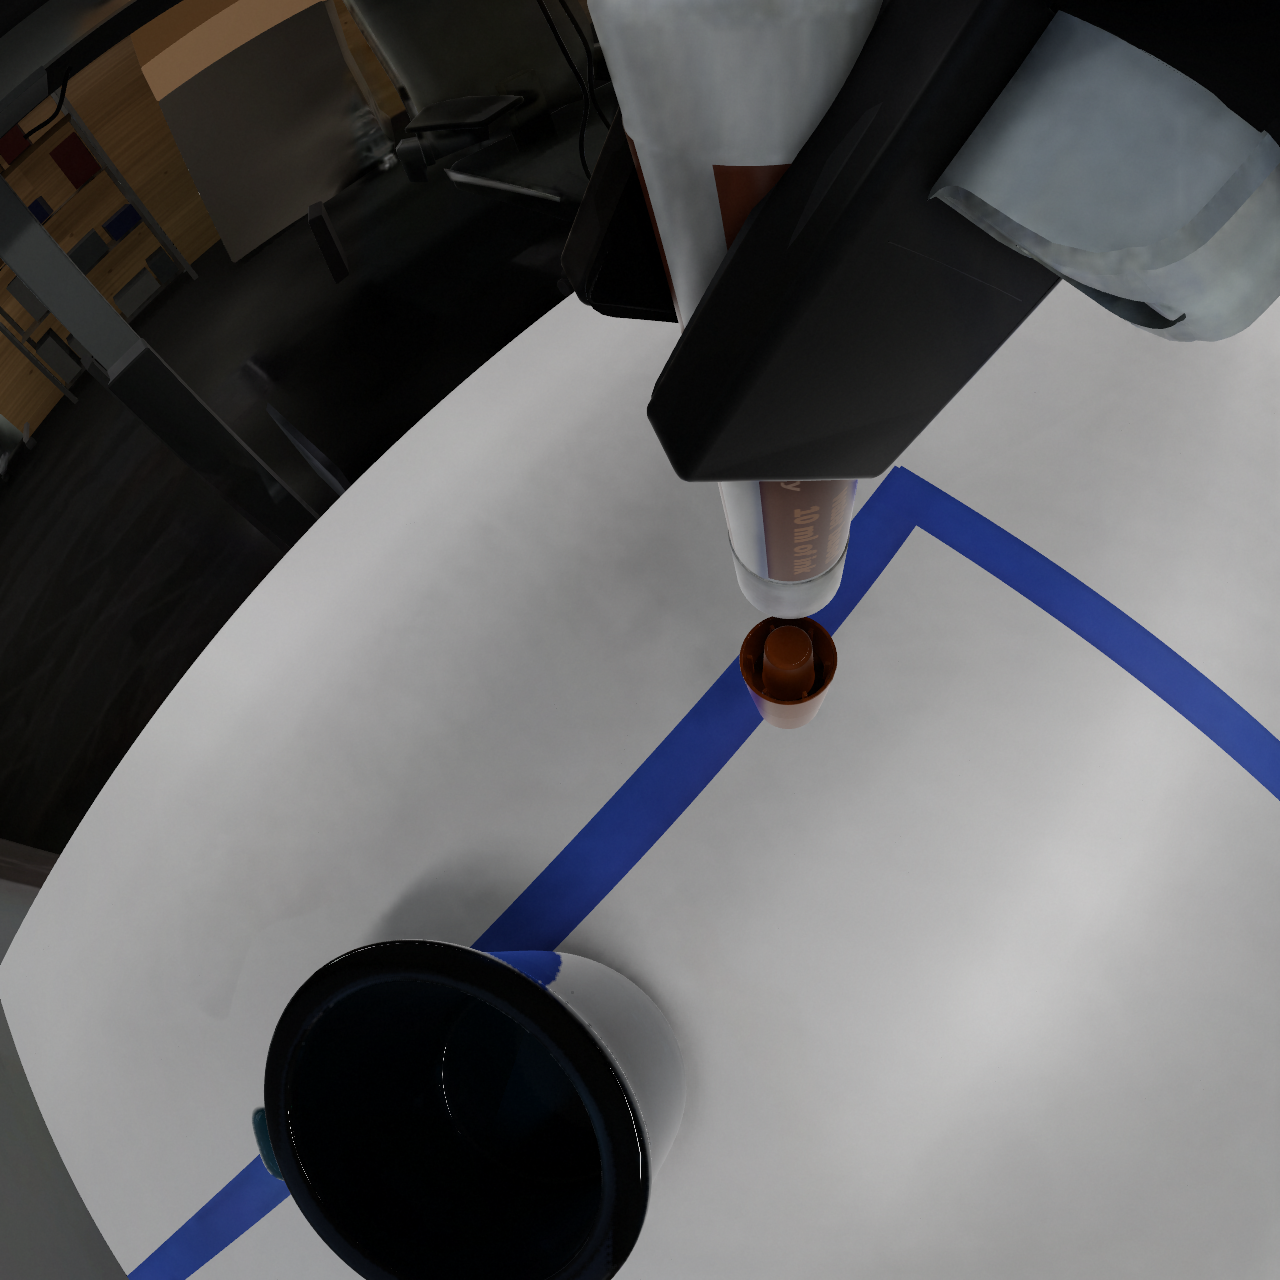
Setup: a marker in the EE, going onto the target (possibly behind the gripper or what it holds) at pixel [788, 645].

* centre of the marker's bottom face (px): [789, 569]
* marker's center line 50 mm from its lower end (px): [783, 383]
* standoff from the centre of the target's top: 13.2 mm
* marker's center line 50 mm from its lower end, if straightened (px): [777, 330]
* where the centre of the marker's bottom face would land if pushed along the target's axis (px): [789, 605]

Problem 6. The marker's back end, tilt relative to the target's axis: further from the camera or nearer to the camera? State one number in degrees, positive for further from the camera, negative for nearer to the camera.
-9

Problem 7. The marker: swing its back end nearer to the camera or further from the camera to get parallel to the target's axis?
further

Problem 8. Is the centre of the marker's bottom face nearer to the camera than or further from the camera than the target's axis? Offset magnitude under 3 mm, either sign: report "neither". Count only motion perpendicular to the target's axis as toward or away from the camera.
further

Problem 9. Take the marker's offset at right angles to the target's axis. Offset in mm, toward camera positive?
-8.2 mm

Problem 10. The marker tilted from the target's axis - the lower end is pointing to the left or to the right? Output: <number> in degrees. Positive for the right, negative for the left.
0
